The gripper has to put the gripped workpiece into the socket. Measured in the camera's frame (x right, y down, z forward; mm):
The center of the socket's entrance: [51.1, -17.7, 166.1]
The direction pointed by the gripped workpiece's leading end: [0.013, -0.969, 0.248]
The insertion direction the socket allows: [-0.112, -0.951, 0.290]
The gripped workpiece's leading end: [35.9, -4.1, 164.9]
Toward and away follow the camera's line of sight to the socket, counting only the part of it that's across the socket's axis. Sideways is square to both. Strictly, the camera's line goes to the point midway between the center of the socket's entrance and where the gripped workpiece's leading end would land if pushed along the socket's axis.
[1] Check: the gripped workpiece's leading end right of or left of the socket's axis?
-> left
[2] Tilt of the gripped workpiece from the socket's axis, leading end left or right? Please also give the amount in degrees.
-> right, 8°
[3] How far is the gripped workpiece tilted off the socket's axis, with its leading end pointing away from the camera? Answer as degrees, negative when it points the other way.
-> 0
